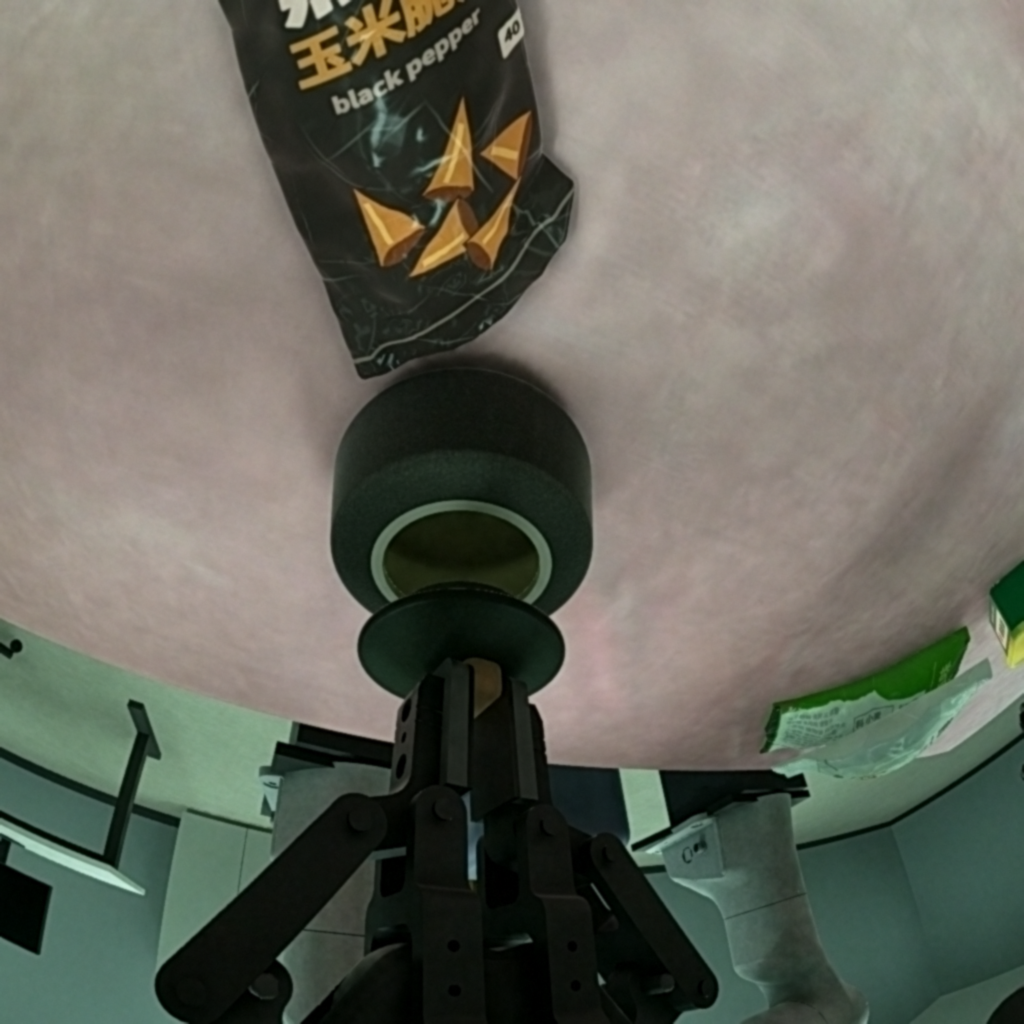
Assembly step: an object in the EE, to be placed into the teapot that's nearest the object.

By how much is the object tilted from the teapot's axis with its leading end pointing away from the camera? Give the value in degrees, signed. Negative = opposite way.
-1
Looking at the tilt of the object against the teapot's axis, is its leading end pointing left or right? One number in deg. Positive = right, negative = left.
+1
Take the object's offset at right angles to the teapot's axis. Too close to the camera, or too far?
Too far.
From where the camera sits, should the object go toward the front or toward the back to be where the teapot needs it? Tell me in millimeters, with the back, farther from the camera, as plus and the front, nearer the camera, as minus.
-5.1 mm
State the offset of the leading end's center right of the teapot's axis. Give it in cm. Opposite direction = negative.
+0.01
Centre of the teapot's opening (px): [461, 571]
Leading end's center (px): [461, 626]
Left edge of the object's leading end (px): [392, 624]
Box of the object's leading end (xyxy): [392, 580, 530, 663]
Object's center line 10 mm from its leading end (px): [461, 653]
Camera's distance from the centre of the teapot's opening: 16.9 cm
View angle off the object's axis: 53°
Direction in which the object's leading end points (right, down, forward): [-0.05, -0.65, 0.76]
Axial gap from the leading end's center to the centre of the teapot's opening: 1.81 cm
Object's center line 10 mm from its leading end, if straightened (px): [461, 653]
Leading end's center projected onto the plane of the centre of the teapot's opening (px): [461, 582]
